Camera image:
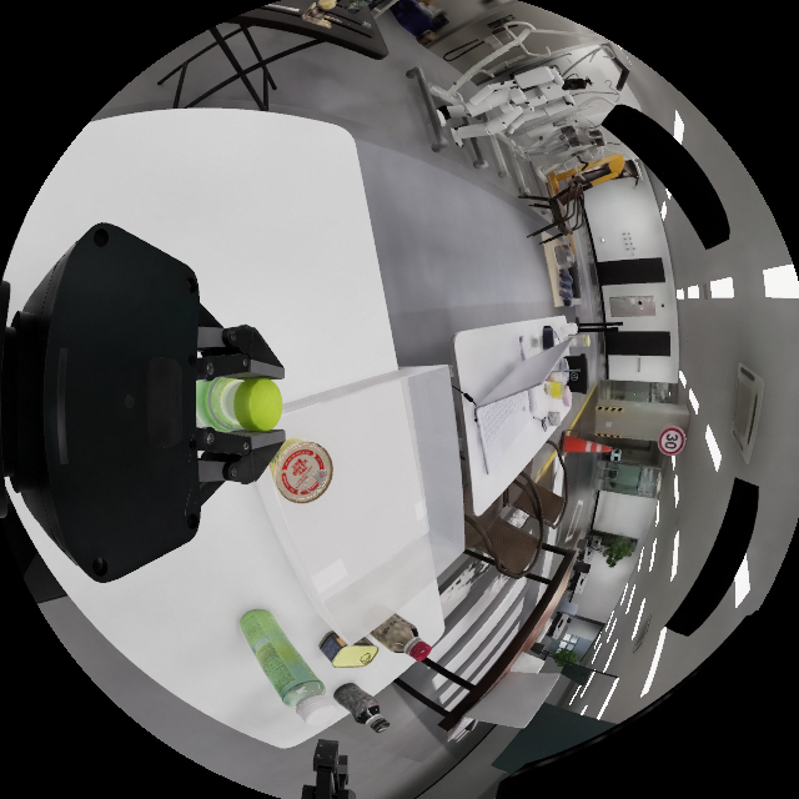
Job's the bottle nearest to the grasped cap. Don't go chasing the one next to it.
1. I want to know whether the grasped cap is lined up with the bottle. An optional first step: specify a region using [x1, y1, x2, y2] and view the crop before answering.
[180, 350, 310, 480]
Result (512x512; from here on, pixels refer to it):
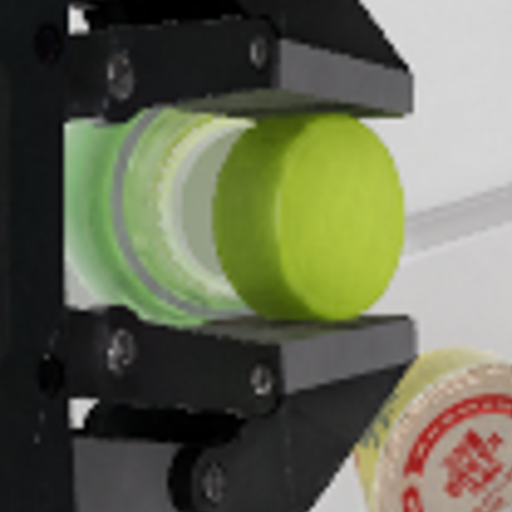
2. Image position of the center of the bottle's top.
[258, 209]
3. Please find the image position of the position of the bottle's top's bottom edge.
[263, 292]
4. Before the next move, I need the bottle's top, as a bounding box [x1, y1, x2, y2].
[179, 125, 335, 292]
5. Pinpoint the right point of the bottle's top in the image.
[335, 204]
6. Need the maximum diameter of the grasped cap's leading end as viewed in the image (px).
206 px
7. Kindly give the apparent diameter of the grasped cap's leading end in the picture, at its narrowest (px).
140 px
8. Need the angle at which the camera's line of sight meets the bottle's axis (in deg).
13.1°
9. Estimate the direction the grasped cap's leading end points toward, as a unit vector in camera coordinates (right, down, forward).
[-0.96, 0.02, 0.27]
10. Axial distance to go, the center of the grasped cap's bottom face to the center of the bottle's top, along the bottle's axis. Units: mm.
Can't tell exactly from nearly end-on: roughly 0 to 16 mm. A side view would settle it.
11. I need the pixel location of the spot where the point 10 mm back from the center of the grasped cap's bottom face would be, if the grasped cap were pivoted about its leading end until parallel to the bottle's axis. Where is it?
[303, 223]
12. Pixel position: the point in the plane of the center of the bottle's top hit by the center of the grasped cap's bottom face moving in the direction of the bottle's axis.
[269, 212]
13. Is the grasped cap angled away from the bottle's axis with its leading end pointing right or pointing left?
Left
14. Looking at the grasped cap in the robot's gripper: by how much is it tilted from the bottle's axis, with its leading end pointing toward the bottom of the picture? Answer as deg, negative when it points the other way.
2.2
